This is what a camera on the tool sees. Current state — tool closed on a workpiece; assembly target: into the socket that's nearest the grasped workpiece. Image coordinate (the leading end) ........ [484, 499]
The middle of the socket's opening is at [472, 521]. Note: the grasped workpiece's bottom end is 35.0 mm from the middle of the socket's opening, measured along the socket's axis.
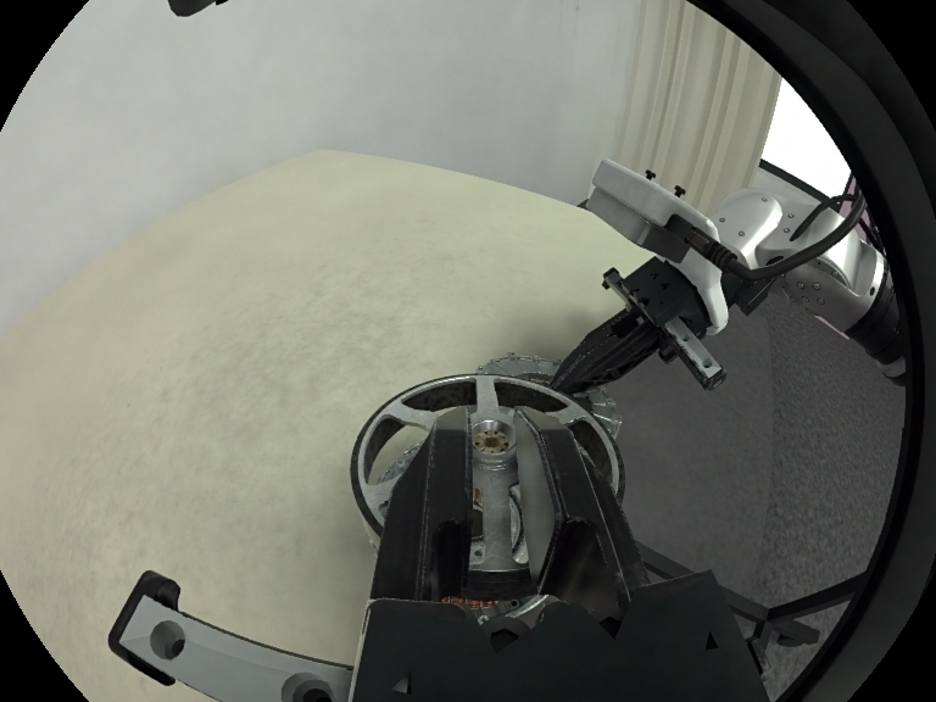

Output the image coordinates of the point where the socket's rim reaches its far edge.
[476, 506]
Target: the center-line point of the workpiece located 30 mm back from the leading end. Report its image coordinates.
[491, 441]
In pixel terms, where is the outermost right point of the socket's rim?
[489, 524]
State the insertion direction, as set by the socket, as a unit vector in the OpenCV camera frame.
[-0.04, 0.70, 0.71]
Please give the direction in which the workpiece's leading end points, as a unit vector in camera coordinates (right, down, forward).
[-0.03, 0.86, 0.51]
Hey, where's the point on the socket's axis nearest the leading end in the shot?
[478, 492]
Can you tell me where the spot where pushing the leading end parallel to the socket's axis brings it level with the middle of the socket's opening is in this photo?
[478, 526]
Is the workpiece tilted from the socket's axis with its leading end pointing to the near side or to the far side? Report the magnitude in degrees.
near side, 14°
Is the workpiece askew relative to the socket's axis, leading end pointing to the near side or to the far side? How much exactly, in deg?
near side, 14°
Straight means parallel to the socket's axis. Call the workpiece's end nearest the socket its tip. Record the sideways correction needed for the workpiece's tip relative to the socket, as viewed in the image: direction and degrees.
Left, 4°
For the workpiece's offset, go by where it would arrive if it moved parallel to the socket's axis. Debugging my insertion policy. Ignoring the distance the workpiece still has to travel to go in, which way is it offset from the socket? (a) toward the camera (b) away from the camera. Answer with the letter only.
a
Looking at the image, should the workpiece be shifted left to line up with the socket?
Yes
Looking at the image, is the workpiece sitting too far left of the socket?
No
